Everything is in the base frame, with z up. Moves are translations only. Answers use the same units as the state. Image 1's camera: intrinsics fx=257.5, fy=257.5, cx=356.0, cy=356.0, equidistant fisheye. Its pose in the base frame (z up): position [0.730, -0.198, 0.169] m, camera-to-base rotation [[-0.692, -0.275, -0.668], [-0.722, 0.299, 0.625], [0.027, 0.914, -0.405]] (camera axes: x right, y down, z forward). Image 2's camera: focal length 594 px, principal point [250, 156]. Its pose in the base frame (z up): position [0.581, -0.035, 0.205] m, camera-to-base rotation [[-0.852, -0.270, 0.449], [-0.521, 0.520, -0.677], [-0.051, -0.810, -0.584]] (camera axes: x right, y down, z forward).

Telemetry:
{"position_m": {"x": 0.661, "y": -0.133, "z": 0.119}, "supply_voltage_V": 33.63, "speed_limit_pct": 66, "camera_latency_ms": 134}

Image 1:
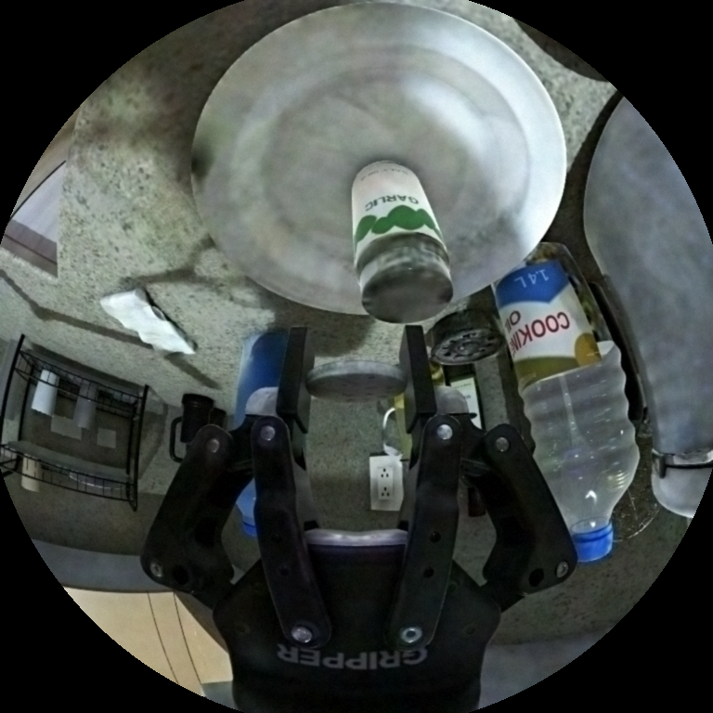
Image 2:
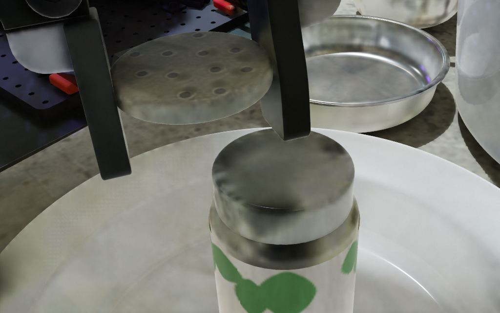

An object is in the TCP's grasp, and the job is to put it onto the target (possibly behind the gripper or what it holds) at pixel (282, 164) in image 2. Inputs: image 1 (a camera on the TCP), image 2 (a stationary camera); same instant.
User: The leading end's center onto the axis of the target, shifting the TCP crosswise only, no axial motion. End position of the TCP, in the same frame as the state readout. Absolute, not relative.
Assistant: {"x": 0.648, "y": -0.153, "z": 0.119}
